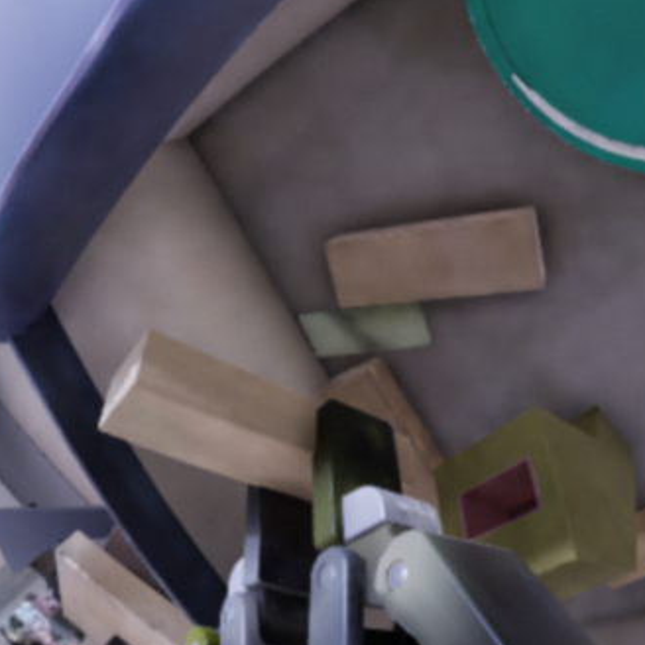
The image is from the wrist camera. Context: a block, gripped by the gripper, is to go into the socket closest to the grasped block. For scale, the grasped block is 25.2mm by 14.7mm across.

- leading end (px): (381, 478)
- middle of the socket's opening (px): (497, 500)
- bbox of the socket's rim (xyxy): [460, 458, 538, 540]
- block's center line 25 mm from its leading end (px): (307, 453)
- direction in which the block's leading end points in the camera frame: [0.83, 0.41, 0.39]
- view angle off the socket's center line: 39°
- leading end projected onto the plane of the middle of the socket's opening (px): (455, 501)
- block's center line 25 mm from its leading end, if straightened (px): (308, 453)
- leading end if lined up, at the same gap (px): (423, 476)

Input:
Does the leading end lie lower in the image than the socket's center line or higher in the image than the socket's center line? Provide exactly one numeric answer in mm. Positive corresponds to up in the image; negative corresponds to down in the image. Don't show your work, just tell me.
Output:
-4.0

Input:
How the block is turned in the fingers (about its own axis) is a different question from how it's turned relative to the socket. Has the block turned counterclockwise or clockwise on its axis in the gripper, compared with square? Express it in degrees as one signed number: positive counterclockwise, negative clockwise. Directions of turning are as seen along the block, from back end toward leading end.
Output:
-6

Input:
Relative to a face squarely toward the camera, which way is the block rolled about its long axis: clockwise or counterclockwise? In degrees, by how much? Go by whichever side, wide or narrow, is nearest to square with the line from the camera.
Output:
32° counterclockwise

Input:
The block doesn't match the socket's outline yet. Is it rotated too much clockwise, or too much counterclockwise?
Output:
It's rotated too much clockwise.

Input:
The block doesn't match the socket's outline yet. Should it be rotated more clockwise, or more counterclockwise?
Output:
It should be rotated more counterclockwise.

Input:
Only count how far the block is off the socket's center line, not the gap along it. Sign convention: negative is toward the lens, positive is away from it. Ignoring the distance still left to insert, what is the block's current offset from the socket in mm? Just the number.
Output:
16.1

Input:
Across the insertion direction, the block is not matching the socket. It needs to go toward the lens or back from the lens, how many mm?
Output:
Toward the lens, 16.1 mm.
